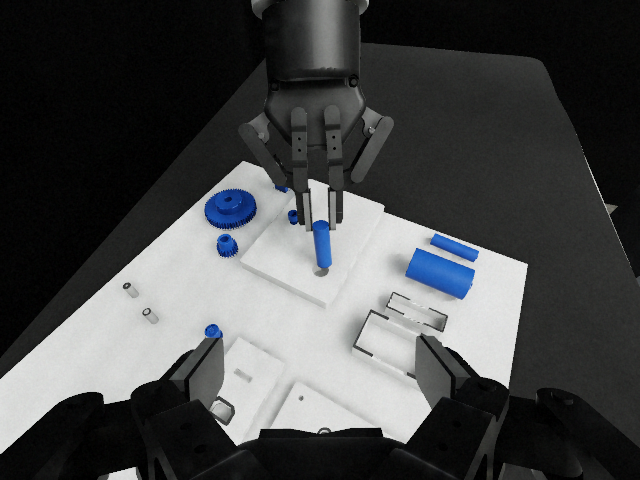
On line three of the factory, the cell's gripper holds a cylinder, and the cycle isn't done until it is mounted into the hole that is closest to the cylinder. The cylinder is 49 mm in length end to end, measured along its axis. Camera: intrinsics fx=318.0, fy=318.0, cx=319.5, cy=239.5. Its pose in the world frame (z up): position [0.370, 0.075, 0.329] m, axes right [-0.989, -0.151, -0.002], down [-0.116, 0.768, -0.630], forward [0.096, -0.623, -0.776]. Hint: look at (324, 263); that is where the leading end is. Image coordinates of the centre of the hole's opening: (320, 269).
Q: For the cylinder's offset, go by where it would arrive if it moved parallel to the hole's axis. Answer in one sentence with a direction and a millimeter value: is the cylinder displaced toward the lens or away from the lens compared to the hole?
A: It is displaced 5.0 mm away from the lens.
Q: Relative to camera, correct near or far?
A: Near
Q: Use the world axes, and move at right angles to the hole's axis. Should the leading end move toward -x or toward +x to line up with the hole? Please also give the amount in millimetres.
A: +x, 3.2 mm
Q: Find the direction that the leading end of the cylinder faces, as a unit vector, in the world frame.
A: [-0.11, 0.18, -0.98]
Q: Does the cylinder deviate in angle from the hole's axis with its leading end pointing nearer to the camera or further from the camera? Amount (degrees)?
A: nearer, 12°
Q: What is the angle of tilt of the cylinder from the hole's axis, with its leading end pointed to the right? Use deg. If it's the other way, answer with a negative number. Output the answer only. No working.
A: 5
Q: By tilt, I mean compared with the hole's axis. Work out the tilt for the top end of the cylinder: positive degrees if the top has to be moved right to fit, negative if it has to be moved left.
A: +5°
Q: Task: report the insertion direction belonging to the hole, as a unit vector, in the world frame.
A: [0.00, 0.00, -1.00]
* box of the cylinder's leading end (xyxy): [316, 257, 332, 268]
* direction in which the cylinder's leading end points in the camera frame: [0.09, 0.77, 0.63]
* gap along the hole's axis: 4.9 mm
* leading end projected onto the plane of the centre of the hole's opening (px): (324, 265)
